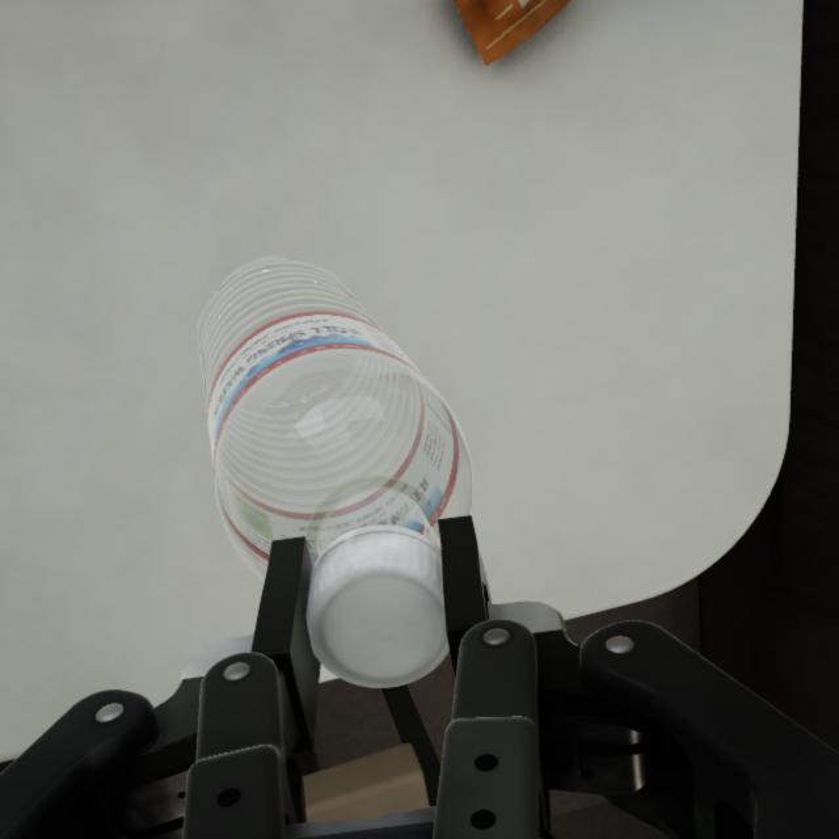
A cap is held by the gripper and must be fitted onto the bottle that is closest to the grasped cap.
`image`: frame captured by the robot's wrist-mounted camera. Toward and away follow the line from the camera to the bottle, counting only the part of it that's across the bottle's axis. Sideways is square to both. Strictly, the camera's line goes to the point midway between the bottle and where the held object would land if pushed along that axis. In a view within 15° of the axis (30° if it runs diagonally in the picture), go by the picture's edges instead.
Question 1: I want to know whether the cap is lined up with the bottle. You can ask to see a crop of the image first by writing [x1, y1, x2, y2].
[210, 460, 470, 720]
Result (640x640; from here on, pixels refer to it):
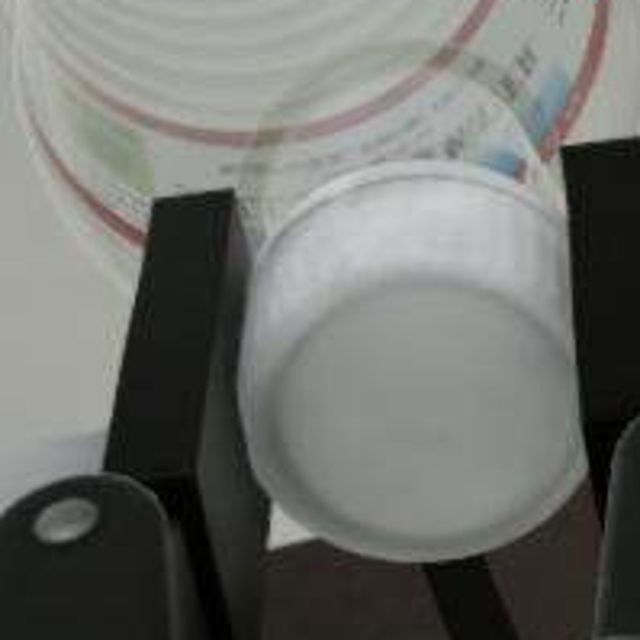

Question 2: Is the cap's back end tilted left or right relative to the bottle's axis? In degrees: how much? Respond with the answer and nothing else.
left, 13°

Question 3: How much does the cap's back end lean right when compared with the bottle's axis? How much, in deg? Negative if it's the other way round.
-13
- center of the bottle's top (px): [403, 200]
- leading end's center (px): [422, 313]
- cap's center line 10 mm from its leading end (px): [421, 384]
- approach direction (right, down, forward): [-0.25, -0.33, 0.91]
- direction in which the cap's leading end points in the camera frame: [-0.02, -0.38, 0.92]
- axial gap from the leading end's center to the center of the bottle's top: 18.3 mm
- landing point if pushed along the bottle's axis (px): [378, 209]
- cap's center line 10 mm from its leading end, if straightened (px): [450, 377]
